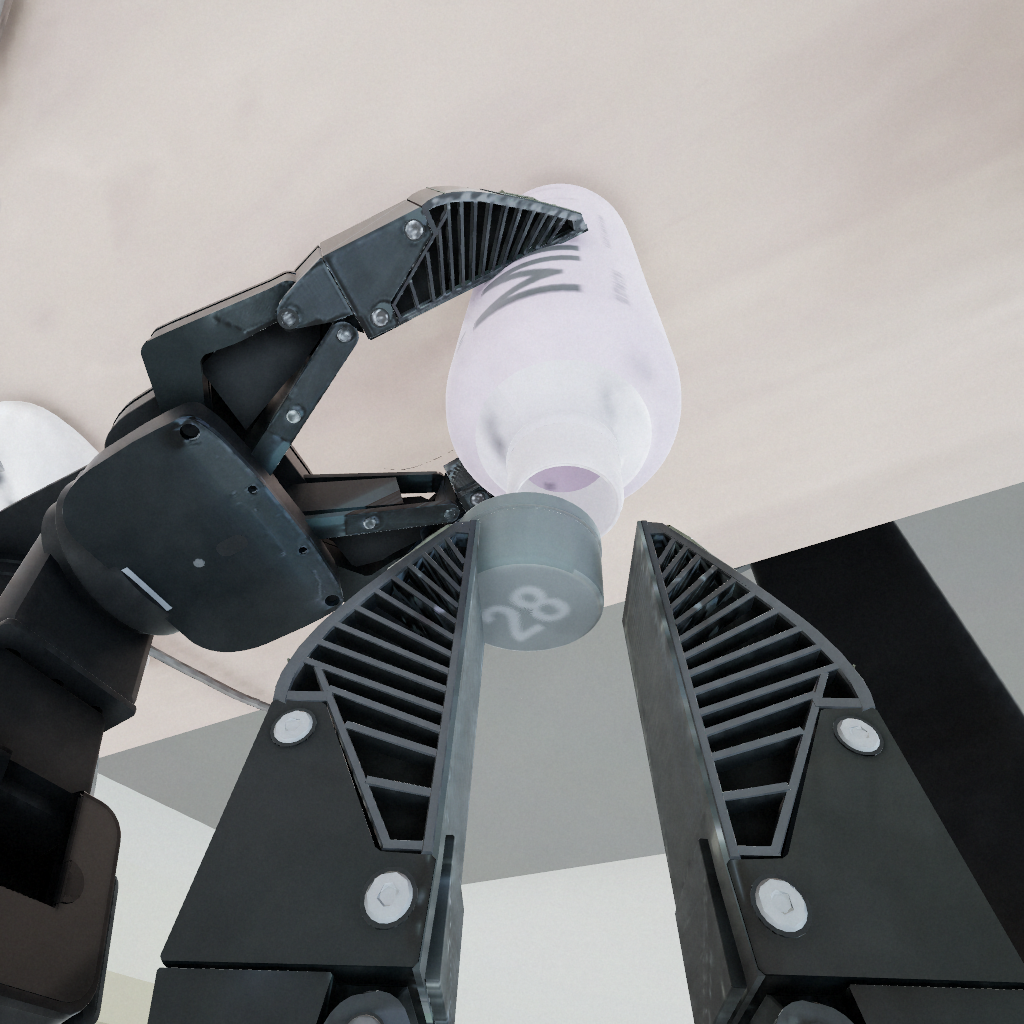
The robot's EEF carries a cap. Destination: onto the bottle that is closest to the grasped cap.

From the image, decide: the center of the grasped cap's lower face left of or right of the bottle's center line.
left

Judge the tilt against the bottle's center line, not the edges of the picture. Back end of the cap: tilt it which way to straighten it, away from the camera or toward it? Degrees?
Toward the camera, 5°

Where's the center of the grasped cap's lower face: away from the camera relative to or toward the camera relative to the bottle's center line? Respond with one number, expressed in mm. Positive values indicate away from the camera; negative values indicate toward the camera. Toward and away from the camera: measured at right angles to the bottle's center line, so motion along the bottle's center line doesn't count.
3.7

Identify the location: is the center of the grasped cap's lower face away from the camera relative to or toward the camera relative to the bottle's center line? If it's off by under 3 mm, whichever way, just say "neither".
away

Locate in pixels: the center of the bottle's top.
[564, 507]

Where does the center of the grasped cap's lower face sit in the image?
[526, 544]

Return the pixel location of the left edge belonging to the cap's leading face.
[453, 544]

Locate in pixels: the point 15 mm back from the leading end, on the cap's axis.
[525, 602]

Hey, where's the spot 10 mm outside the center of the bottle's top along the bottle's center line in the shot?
[565, 539]

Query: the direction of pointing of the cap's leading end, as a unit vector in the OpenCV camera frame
[0.03, -0.71, 0.71]

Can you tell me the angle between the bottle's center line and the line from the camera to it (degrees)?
40°

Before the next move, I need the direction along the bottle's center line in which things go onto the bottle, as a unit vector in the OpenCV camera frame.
[0.05, -0.64, 0.76]

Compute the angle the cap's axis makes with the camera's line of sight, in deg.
48°

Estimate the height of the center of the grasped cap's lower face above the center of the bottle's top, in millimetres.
7.6 mm

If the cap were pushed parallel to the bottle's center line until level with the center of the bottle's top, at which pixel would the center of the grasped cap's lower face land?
[527, 520]
